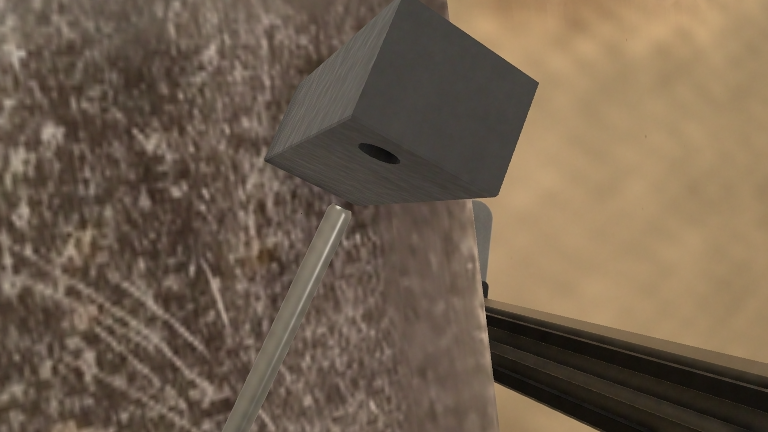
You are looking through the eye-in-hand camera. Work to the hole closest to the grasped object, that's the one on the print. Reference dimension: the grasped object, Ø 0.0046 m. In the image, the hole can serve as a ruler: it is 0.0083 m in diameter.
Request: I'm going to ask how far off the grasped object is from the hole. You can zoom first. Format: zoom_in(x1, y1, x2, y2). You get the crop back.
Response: zoom_in(200, 140, 470, 410)
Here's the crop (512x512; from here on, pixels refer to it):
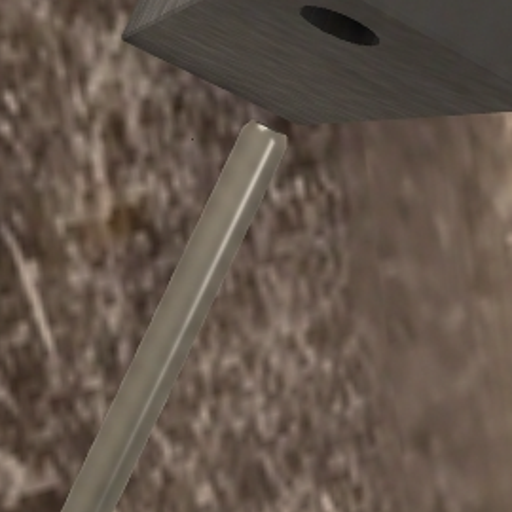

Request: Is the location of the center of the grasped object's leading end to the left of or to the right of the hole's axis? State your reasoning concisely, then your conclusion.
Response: Leading end at (269,127), hole at (339,26)
Gap along the axis ≈ 11.0 mm
Pushed straight in, it lands at (312,23)
Its miss has a component of 25.4 px left
Scale that way ≈ 10.49 px/mm
Offset = 25.4 / 10.49 = 2.4 mm
Answer: Left

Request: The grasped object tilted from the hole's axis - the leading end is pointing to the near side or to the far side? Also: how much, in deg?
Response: 13° to the near side

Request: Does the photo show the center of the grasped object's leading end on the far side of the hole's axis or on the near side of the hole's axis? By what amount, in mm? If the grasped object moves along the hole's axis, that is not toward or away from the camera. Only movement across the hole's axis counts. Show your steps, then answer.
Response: Leading end at (269,127), hole at (339,26)
Gap along the axis ≈ 11.0 mm
Pushed straight in, it lands at (312,23)
Its miss has a component of 8.0 px to the far side
Scale that way ≈ 2.83 px/mm
Offset = 8.0 / 2.83 = 2.8 mm
Answer: 2.8 mm to the far side
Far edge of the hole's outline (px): (334,36)
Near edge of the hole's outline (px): (344,15)
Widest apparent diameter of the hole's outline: 88 px
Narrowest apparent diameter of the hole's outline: 23 px
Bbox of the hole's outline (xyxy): [298, 5, 379, 46]
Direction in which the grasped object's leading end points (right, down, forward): [0.43, -0.90, -0.05]
